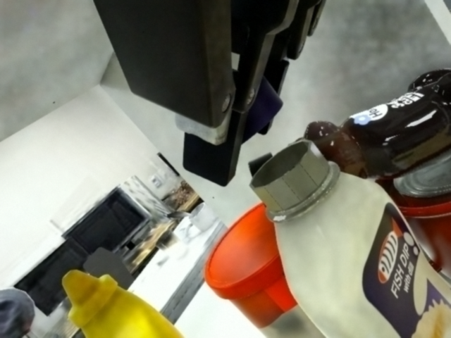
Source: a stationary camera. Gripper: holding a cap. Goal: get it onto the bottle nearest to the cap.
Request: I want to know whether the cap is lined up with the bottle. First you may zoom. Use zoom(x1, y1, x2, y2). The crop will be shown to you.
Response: zoom(180, 70, 330, 220)
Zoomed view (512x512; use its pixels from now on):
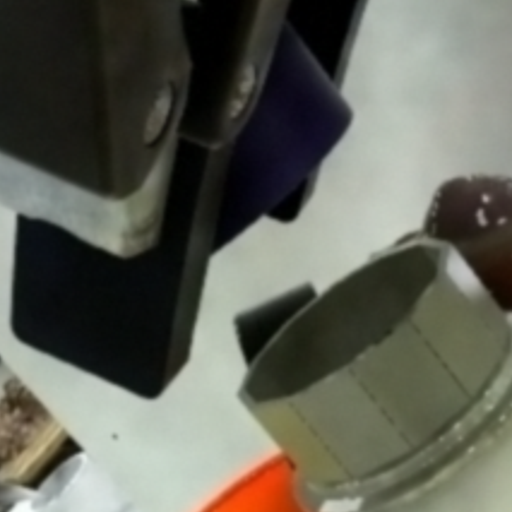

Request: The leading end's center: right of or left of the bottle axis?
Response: Left

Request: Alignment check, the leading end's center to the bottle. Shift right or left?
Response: Right

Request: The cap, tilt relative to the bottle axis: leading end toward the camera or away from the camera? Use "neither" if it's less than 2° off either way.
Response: neither

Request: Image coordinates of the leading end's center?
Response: [229, 209]

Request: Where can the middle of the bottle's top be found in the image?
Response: [339, 321]

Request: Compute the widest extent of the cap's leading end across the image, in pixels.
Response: 310 px

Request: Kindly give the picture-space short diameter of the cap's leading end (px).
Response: 49 px

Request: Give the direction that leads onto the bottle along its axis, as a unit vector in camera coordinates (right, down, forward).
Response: [0.64, 0.74, 0.19]

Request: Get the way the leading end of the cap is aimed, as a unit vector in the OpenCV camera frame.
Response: [0.62, 0.76, 0.21]

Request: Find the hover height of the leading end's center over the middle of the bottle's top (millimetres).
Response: 21.2 mm

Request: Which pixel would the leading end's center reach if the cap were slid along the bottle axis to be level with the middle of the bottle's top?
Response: [326, 329]
